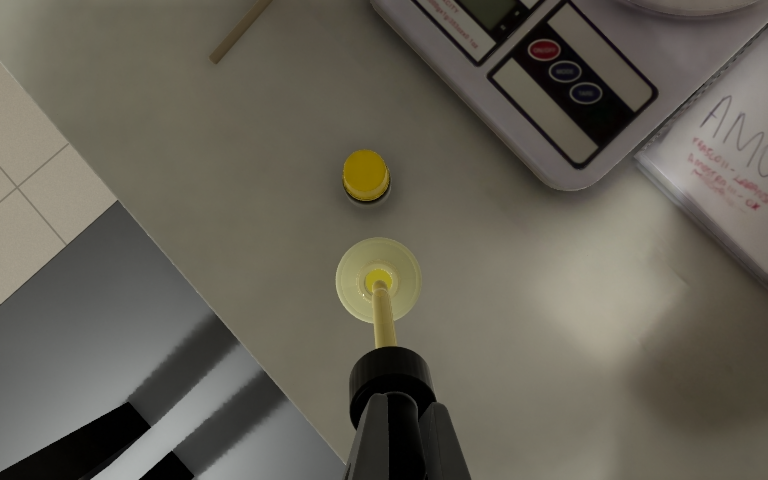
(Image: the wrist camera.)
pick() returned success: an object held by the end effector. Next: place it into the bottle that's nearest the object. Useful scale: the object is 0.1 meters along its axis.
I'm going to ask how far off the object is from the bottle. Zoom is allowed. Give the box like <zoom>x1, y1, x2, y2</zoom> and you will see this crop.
<zoom>330, 240, 430, 340</zoom>
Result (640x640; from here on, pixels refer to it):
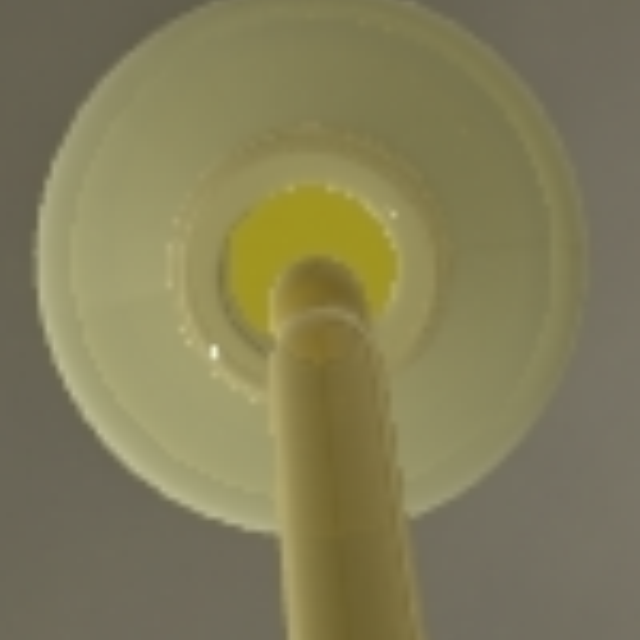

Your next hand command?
Tilt the object's rear end 3° to the left and 24° toward the top of the picture, pivoting on its leading end. Then push it straight in.

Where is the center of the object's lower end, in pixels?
(316, 287)

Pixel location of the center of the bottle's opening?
(309, 274)

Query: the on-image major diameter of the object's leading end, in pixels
92

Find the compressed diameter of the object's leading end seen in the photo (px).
82

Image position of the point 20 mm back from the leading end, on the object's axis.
(334, 447)

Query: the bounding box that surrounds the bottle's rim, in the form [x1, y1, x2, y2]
[222, 187, 396, 362]

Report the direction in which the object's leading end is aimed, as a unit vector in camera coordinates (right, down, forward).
[-0.06, -0.36, 0.93]

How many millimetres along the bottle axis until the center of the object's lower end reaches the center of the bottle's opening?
Unclear from nearly end-on: about 7 to 30 mm. A side view would settle it.

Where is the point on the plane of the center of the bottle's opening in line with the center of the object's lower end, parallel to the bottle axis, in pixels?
(318, 277)

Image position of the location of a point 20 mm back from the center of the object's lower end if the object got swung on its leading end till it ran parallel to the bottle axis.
(313, 302)
